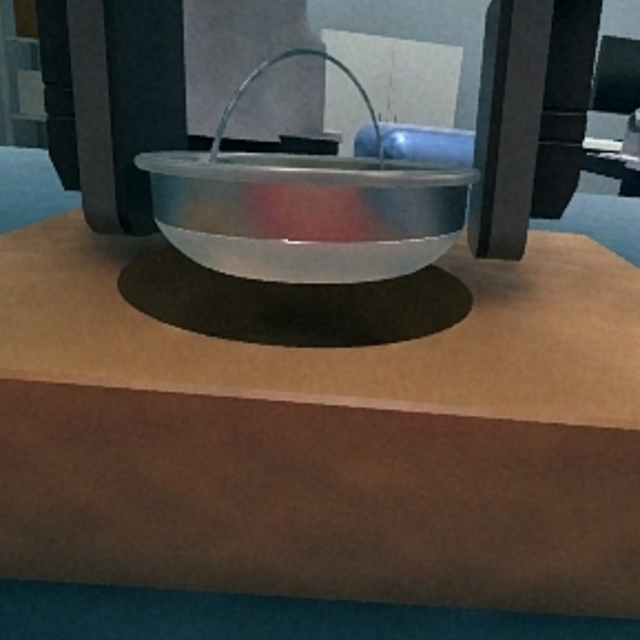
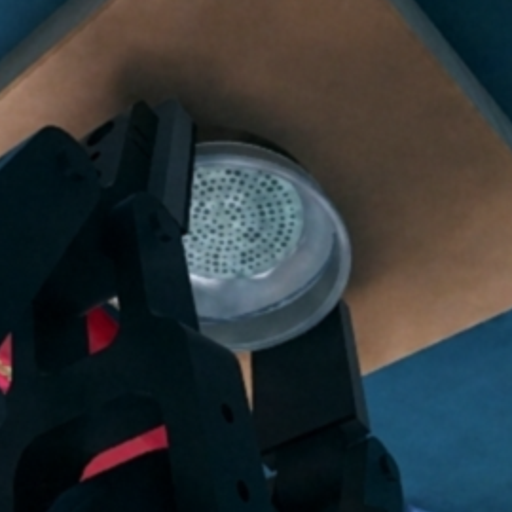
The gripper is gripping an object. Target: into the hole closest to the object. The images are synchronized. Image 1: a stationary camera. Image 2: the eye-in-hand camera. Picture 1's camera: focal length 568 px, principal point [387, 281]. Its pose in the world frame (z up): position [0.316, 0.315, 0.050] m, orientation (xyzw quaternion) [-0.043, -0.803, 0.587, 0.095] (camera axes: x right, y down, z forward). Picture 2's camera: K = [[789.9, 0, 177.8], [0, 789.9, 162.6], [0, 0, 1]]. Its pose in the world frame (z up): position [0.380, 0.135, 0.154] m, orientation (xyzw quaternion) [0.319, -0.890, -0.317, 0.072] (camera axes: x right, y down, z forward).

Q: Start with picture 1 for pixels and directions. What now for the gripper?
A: Tilt the object's tail end 3 degrees to the right and 4 degrees nearer to the camera, pivoting on its leading end. Move the object 1.3 mm to the left and 4.7 mm nearer to the camera. Then slide it straight in.
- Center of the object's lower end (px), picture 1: [313, 257]
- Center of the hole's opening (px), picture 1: [304, 277]
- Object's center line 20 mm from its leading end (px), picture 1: [316, 129]
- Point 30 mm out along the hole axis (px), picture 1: [316, 71]
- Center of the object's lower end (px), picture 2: [223, 218]
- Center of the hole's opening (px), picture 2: [205, 220]
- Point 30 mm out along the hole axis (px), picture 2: [197, 325]
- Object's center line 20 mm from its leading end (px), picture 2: [221, 280]
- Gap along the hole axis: 2.0 mm
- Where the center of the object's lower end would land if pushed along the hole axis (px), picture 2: [224, 212]
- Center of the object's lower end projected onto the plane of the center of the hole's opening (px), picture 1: [312, 269]
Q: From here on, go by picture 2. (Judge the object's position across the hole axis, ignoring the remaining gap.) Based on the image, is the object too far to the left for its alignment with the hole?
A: No
